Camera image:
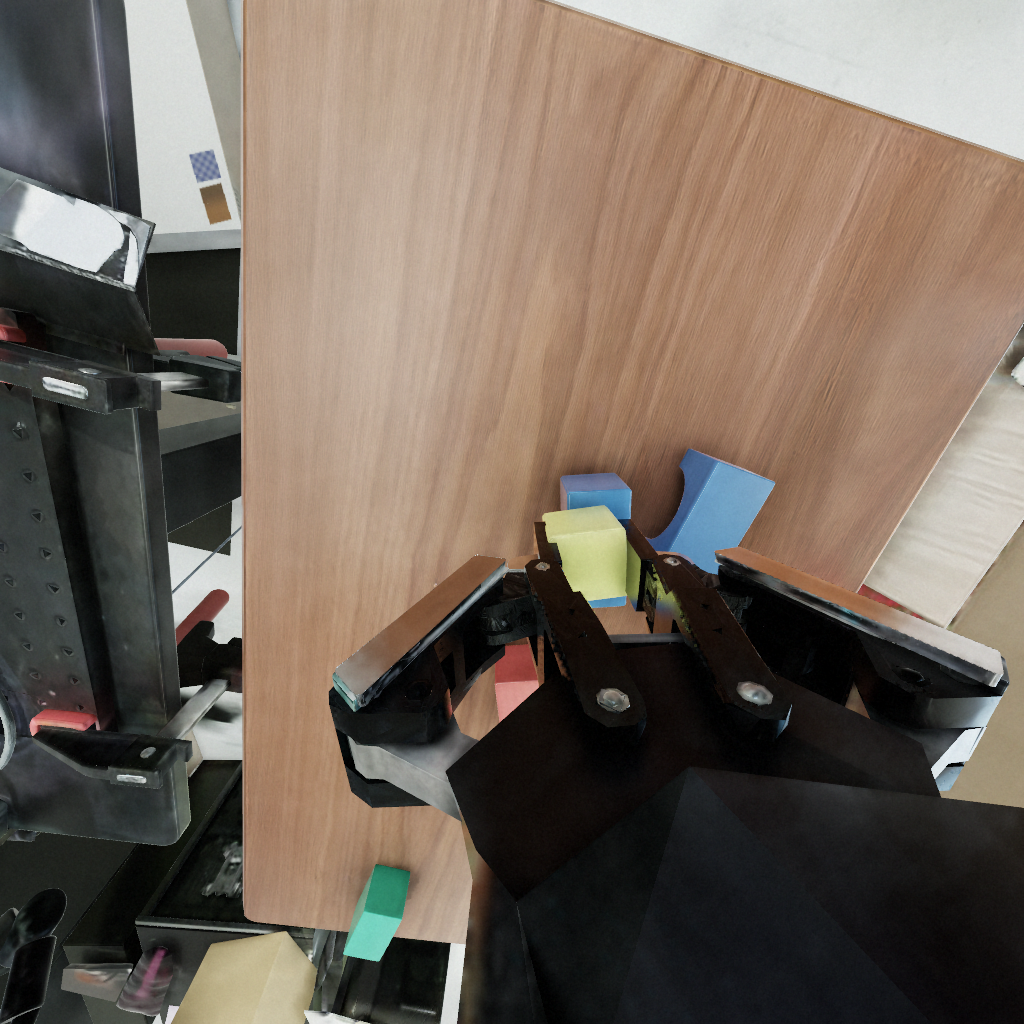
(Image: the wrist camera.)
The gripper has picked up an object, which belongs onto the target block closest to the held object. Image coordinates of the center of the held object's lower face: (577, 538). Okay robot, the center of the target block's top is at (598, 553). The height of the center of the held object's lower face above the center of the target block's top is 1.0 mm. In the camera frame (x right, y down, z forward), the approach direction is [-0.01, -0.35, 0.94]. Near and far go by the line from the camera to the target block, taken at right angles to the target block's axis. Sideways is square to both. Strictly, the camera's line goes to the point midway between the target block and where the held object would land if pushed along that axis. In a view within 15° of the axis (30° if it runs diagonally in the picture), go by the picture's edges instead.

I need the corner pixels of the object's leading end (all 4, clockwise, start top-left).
(541, 513), (607, 503), (612, 563), (549, 571)

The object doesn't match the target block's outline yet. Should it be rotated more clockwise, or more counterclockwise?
It should be rotated more clockwise.

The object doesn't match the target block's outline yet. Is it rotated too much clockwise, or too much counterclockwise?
It's rotated too much counterclockwise.

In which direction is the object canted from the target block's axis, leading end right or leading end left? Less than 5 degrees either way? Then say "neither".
neither

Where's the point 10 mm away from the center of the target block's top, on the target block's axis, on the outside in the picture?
(603, 563)

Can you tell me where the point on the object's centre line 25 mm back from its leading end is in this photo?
(588, 561)

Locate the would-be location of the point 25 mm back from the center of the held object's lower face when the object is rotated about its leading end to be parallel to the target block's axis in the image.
(588, 565)

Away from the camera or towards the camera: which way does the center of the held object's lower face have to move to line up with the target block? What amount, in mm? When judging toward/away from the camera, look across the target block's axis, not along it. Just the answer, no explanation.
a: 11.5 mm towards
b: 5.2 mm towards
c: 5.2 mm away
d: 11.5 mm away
d

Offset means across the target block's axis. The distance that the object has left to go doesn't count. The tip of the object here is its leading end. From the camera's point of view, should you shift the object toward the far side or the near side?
The far side

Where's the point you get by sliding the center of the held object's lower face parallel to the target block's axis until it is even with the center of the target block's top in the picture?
(577, 537)

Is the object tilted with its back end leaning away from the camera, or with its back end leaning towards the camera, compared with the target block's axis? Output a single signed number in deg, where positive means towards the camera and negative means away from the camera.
+2.9

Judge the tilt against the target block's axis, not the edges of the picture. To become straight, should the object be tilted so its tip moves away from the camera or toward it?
It should be tilted so its tip moves toward the camera.

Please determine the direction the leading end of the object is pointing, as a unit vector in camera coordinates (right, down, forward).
[-0.01, -0.30, 0.95]

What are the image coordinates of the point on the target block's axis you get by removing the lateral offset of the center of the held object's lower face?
(599, 554)

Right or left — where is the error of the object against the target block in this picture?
Left

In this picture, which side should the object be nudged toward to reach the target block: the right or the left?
It should be nudged toward the right.

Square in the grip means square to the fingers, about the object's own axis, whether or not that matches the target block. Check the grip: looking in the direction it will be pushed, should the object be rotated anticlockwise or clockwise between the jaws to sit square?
It should be rotated clockwise between the jaws.

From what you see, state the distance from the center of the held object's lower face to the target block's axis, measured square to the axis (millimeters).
13.0 mm
